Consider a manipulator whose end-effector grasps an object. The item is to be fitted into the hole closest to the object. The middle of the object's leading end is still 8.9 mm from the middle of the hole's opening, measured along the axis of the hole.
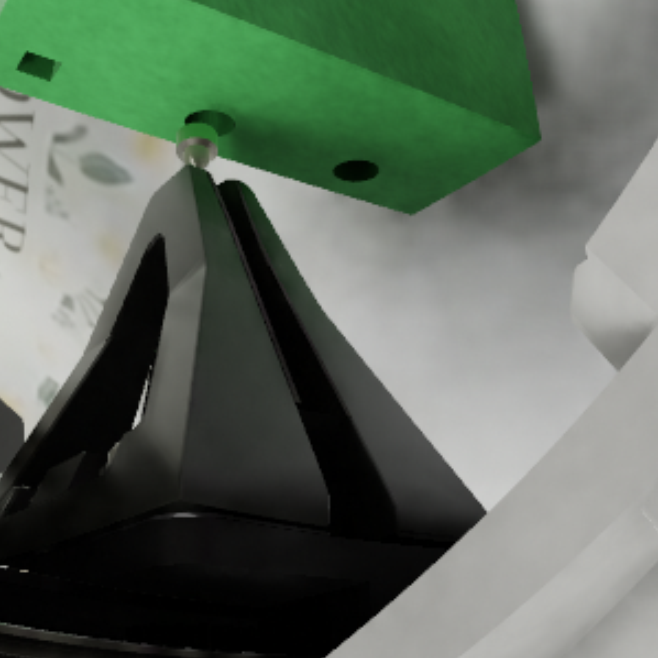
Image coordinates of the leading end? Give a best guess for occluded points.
(197, 136)
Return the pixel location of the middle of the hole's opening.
(209, 123)
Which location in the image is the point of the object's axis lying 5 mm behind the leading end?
(196, 155)
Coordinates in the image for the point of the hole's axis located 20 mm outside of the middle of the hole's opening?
(203, 206)
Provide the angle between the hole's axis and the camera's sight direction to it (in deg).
59
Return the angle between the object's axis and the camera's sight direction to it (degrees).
47
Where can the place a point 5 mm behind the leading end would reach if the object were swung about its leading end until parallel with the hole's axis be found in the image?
(195, 158)
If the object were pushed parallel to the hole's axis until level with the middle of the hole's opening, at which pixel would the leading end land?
(200, 100)
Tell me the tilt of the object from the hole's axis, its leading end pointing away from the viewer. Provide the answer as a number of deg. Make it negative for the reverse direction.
13
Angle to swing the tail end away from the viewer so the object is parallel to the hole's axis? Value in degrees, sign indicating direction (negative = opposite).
13
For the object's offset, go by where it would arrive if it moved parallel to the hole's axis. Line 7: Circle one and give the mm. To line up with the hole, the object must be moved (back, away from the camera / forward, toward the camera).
Back, away from the camera, 9 mm
